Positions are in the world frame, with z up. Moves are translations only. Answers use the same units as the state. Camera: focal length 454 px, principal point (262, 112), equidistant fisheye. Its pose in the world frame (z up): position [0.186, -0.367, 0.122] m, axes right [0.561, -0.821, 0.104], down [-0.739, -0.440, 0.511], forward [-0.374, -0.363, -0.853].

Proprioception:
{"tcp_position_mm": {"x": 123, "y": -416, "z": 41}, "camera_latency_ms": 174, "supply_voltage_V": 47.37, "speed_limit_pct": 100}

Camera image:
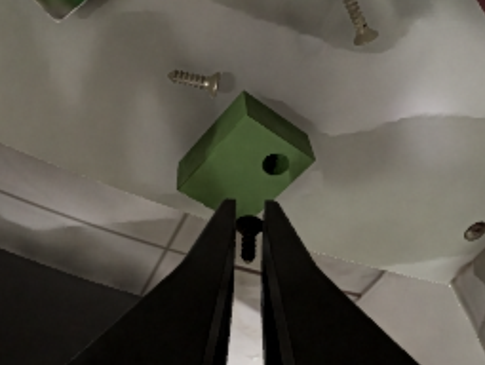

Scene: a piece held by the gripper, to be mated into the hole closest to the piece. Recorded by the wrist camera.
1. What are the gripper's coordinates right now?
{"x": 123, "y": -416, "z": 41}
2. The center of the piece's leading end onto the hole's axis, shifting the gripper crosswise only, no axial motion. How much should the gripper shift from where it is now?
{"x": 5, "y": -9, "z": 0}
